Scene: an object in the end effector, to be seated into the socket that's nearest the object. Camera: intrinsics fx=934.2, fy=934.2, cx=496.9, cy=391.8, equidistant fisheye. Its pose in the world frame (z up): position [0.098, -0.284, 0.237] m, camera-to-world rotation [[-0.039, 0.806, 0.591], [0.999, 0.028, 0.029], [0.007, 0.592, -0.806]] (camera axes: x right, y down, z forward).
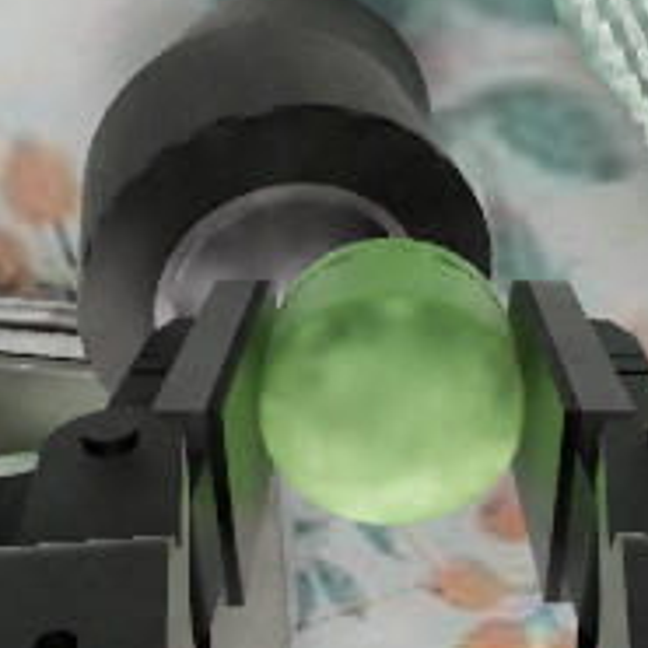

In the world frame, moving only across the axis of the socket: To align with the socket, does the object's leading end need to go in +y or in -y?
-y
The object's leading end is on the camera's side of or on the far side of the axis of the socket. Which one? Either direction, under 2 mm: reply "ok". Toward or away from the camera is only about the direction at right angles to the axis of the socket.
far side
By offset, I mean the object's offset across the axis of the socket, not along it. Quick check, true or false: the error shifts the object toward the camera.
False
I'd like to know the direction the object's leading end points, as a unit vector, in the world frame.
[0.13, -0.10, -0.99]
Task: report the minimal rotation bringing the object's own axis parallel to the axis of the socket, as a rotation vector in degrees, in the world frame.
[-14, 11, -3]
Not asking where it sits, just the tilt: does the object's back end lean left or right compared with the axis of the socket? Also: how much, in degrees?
11° left
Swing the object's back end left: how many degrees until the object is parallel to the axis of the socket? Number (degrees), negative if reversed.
-11
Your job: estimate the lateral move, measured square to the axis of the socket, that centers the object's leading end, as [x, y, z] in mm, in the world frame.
[-0.3, -9.9, 3.5]
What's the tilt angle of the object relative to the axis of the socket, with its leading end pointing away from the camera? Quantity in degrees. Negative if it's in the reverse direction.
15
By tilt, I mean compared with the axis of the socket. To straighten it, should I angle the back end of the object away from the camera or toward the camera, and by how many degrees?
Away from the camera, 15 degrees
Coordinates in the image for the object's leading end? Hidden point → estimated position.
(391, 352)
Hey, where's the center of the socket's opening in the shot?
(291, 306)
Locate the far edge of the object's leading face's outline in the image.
(420, 451)
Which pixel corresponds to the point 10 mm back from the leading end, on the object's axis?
(391, 390)
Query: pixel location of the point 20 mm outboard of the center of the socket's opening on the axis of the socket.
(320, 401)
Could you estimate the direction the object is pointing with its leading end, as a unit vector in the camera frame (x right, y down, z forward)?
[-0.11, -0.48, 0.87]
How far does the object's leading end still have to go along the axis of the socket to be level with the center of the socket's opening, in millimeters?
12.8 mm
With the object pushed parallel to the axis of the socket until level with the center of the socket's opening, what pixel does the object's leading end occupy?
(367, 296)
